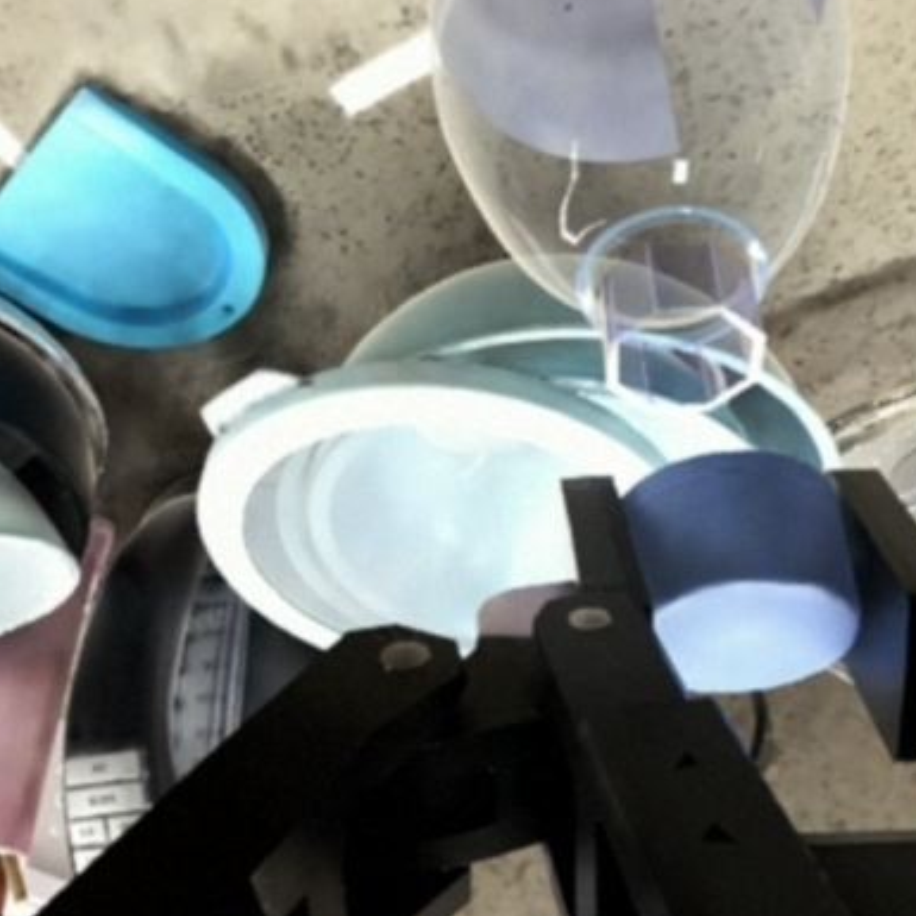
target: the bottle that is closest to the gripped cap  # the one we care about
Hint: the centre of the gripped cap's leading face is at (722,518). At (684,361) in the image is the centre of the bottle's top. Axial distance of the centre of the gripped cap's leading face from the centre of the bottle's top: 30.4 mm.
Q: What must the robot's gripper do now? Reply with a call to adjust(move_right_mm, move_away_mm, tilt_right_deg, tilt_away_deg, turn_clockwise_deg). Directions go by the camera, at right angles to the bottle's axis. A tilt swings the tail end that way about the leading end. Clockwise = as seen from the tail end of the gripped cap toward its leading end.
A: adjust(-1.8, 1.6, 0, -1, 0)
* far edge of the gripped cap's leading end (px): (731,576)
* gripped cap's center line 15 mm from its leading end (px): (738,616)
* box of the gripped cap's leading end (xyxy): [610, 448, 837, 578]
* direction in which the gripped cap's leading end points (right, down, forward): [-0.02, -0.77, 0.63]
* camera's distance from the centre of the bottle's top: 19.0 cm
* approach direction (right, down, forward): [-0.02, -0.76, 0.65]
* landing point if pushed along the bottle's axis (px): (695,352)
